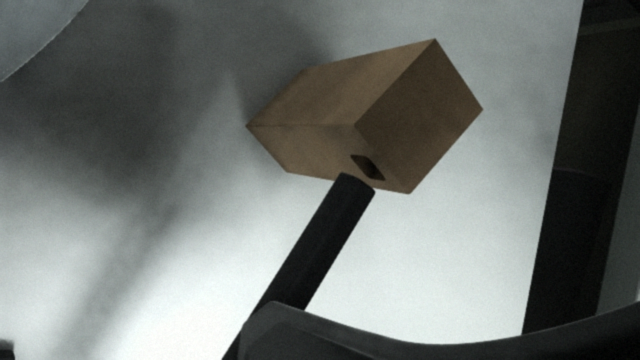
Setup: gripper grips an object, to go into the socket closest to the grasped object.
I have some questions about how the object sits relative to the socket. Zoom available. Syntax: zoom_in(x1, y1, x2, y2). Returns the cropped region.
zoom_in(230, 90, 430, 290)
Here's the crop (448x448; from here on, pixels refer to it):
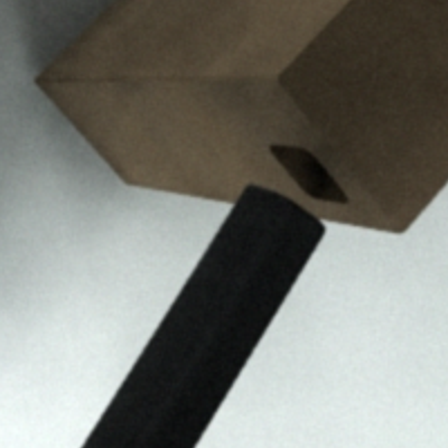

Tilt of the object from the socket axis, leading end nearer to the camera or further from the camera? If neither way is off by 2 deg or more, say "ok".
nearer

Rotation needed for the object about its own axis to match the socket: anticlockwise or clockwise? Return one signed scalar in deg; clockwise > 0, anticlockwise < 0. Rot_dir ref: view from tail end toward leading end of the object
-5

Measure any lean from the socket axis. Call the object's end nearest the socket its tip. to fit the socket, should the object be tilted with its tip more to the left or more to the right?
right

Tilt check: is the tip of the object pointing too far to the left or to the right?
left

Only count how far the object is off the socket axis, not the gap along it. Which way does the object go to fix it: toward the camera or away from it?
Away from the camera, 5.2 mm.

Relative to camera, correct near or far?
Far

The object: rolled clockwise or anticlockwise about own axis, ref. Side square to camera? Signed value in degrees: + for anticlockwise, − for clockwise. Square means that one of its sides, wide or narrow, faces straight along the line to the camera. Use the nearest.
-33
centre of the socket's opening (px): (308, 174)
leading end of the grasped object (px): (289, 203)
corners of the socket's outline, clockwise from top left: (264, 143), (308, 147), (354, 205), (309, 198)
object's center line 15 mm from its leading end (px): (225, 305)
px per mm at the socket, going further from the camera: 2.5
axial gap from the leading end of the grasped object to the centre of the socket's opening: 6.4 mm
